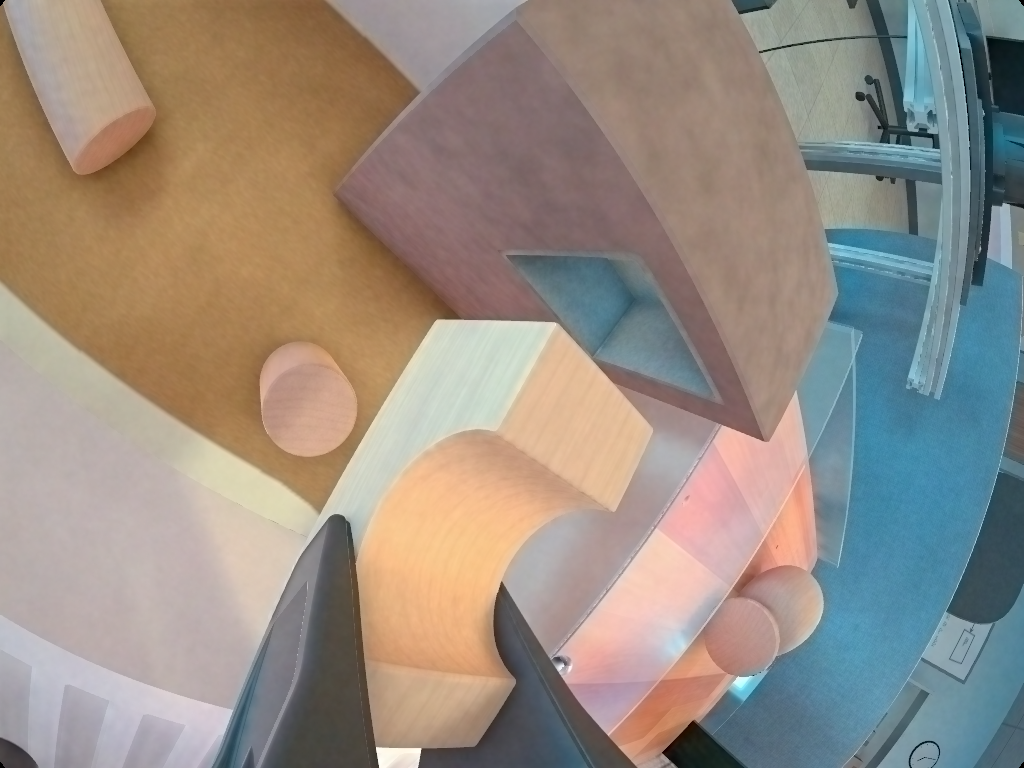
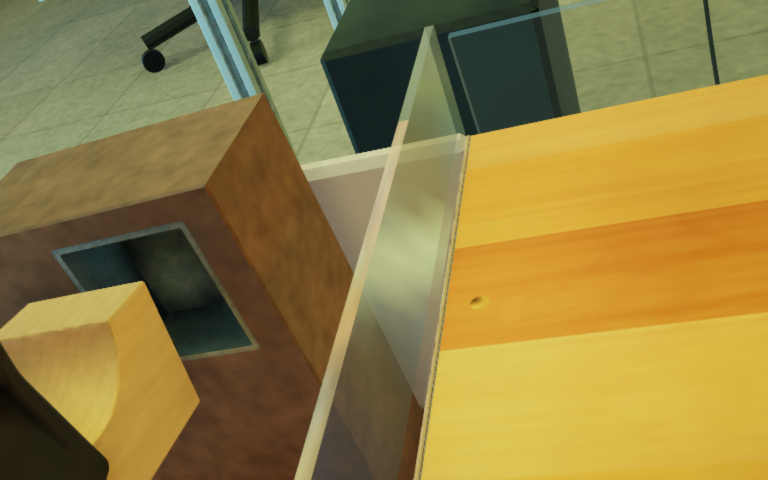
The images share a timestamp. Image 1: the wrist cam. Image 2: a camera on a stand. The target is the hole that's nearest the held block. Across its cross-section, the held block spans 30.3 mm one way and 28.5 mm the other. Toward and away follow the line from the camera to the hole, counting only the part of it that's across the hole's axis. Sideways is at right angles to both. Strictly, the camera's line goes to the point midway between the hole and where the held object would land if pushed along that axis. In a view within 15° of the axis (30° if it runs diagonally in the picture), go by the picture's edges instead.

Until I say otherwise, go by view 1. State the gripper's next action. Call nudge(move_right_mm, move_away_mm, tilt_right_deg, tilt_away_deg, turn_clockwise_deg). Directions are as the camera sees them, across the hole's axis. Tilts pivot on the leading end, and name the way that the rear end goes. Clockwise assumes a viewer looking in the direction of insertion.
nudge(3.8, 2.0, -9, 6, -2)

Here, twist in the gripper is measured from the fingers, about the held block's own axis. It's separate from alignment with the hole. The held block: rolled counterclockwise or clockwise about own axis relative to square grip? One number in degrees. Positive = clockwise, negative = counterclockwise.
+5
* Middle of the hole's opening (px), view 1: [608, 322]
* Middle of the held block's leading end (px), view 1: [542, 371]
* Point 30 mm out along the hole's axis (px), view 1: [503, 460]
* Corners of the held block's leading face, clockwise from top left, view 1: [435, 318], [558, 320], [655, 429], [533, 400]
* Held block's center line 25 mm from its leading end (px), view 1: [466, 507]
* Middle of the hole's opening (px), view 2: [157, 300]
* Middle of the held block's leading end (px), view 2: [115, 352]
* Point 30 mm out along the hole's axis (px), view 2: [96, 402]
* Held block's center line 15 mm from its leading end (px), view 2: [79, 395]
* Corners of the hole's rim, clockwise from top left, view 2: [59, 255], [180, 227], [253, 345], [138, 363]
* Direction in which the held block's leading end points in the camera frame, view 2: [0.19, -0.45, 0.88]
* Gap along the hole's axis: 14.6 mm
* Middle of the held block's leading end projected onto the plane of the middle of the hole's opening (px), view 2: [143, 306]
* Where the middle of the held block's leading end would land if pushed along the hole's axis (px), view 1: [593, 305]
